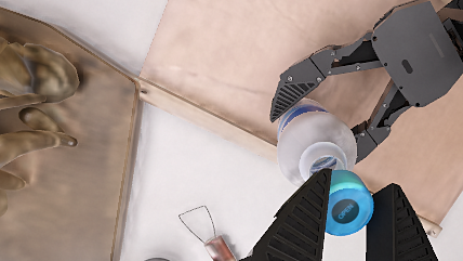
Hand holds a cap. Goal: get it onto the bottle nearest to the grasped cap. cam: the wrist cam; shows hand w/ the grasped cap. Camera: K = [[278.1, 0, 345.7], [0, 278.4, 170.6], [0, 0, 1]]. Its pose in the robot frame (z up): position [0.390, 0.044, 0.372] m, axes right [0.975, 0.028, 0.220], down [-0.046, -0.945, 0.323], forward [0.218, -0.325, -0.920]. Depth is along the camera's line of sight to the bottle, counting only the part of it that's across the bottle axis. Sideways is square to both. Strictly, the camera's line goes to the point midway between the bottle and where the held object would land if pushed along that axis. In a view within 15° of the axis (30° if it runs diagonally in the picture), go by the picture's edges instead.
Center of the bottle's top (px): (327, 173)
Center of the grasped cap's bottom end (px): (337, 195)
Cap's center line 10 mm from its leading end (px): (342, 204)
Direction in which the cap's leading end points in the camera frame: [-0.25, -0.38, 0.89]
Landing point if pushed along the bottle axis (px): (328, 176)
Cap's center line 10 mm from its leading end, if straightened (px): (341, 203)
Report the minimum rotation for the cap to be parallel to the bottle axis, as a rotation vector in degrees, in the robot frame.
[-3, -2, 0]
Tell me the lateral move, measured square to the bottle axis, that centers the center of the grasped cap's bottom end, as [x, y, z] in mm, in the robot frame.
[-1.0, 2.4, 0.0]
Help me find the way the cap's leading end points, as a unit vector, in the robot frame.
[-0.03, 0.06, -1.00]
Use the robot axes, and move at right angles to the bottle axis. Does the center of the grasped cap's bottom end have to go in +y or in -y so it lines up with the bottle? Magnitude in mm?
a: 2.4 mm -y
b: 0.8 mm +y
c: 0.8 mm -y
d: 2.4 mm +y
d
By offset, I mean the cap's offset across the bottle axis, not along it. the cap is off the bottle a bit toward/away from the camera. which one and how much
away, 2.6 mm
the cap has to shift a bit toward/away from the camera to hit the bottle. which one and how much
toward, 2.6 mm
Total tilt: 3.8°
